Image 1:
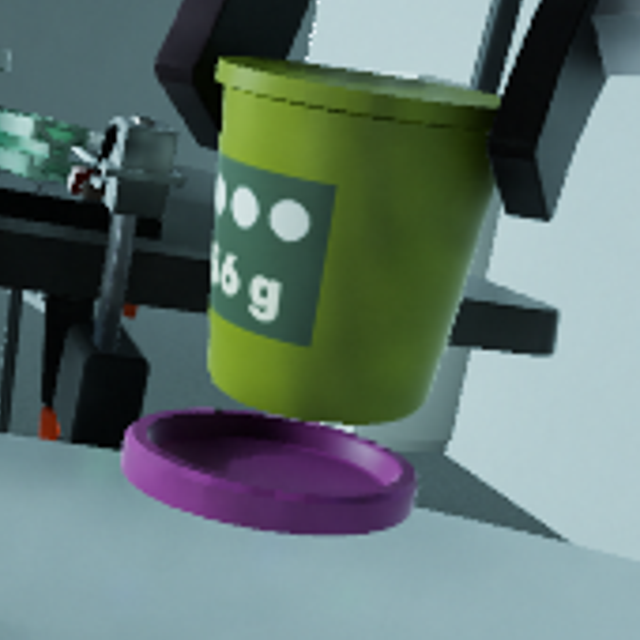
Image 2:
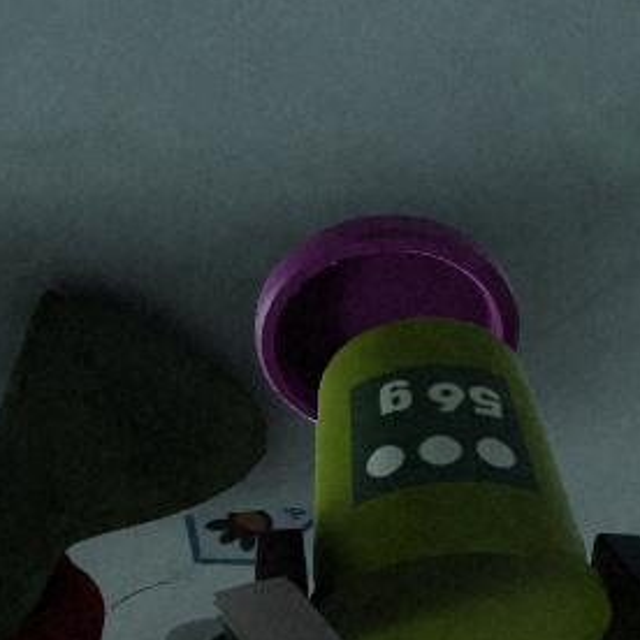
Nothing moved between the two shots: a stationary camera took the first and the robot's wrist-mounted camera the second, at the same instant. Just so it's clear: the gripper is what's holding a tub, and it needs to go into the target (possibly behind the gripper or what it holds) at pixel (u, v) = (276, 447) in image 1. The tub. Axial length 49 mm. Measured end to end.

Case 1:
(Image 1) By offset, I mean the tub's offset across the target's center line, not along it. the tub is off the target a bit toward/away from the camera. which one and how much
toward, 1.2 mm
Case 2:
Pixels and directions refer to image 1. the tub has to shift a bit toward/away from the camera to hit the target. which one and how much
away, 1.2 mm
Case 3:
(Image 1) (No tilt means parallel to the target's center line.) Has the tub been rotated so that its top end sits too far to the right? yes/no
no
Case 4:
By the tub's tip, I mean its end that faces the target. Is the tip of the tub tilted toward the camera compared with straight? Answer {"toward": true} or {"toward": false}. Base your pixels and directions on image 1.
{"toward": false}
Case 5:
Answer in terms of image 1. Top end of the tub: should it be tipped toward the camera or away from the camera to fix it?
away
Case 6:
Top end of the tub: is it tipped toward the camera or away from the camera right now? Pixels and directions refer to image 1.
toward
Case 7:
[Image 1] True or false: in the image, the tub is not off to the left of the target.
True
